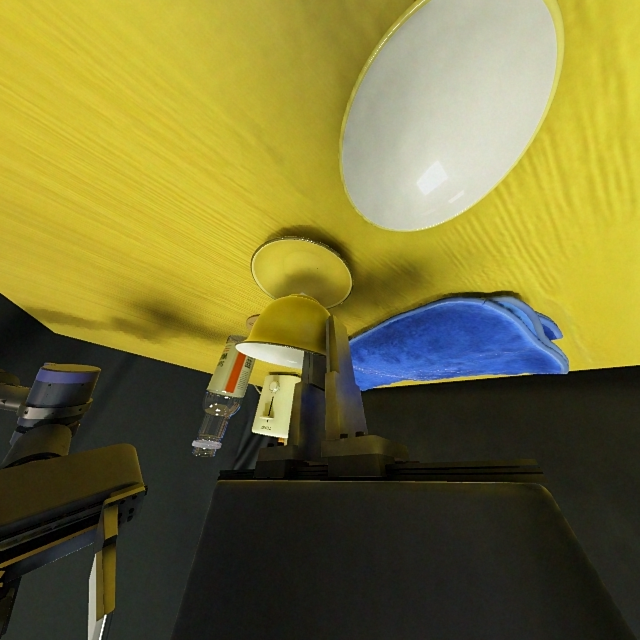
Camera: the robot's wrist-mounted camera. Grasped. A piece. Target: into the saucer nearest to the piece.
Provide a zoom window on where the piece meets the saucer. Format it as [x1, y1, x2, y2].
[210, 210, 390, 390]
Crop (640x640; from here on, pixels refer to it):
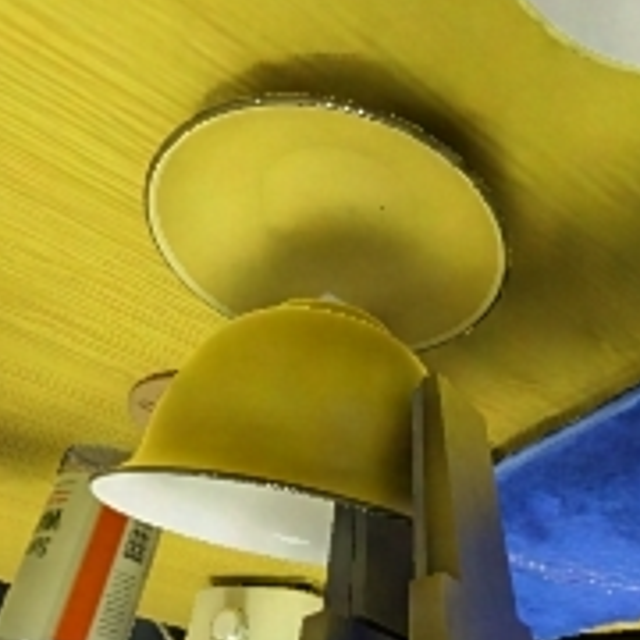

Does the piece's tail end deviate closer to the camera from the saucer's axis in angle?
no

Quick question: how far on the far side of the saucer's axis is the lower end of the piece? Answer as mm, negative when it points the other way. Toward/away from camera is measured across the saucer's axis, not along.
14.5
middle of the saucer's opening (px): (326,258)
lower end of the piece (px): (331,331)
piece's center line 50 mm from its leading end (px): (288,510)
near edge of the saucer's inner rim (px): (356,117)
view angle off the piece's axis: 63.4°
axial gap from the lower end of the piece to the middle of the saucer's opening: 12.3 mm
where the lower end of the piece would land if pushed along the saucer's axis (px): (339,295)
